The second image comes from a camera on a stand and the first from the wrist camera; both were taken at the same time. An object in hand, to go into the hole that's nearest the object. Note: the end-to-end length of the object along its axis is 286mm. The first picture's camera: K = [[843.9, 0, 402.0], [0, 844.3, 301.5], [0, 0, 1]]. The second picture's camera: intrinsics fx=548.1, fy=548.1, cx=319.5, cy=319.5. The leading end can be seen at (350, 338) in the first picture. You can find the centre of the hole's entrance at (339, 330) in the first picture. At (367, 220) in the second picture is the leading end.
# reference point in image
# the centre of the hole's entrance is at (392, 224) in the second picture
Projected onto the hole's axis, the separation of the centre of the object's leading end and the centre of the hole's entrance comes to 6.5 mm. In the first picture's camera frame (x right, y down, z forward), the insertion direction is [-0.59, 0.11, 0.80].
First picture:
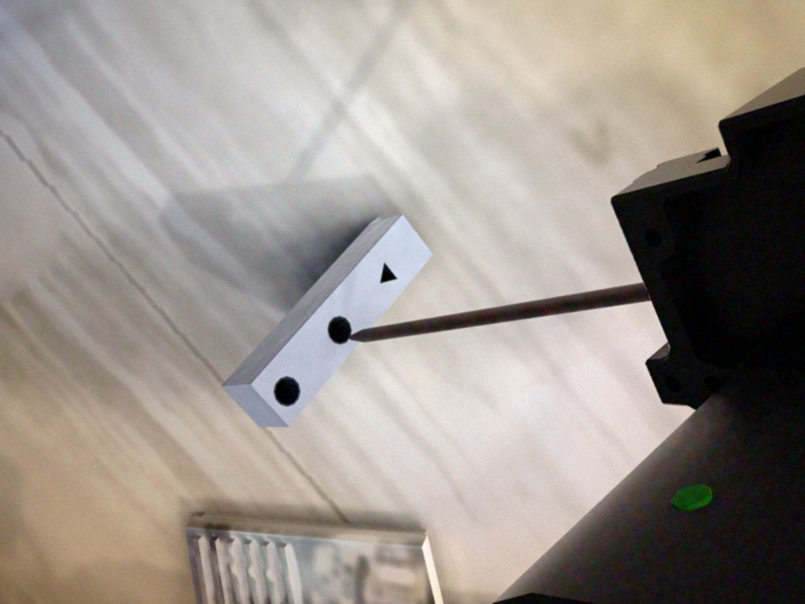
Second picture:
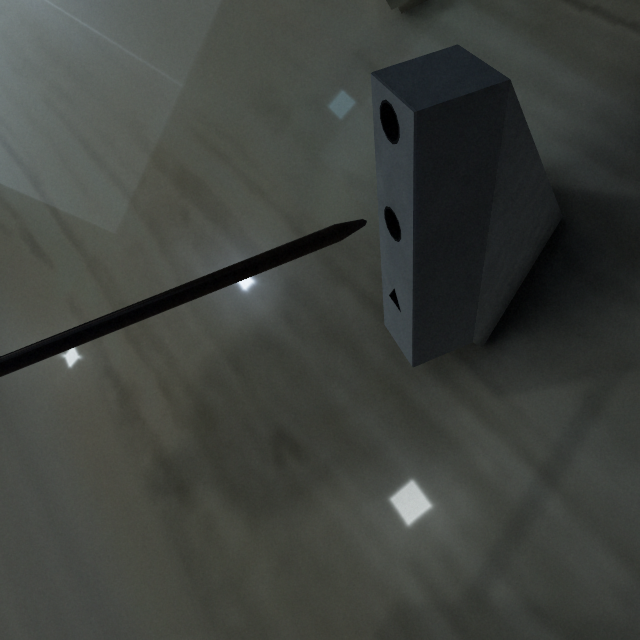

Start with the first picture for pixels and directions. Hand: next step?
Tilt the object's tail end 3° toward the viewer, pivoting on its leading end. Shift the object 0.34 cm toward the top of the picture. Then push it straight in.
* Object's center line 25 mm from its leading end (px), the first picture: (392, 331)
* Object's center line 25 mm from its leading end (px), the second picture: (284, 253)
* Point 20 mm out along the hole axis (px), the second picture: (327, 248)
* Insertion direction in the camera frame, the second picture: [0.92, -0.36, 0.16]
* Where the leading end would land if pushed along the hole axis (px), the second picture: (388, 213)
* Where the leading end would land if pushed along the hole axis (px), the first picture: (340, 339)

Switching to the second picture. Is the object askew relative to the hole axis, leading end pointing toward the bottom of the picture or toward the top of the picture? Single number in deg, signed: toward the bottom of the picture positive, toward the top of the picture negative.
-1

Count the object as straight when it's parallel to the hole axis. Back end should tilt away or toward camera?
toward

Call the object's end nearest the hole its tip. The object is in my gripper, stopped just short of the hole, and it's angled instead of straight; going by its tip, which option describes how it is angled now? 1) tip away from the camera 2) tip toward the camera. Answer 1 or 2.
2
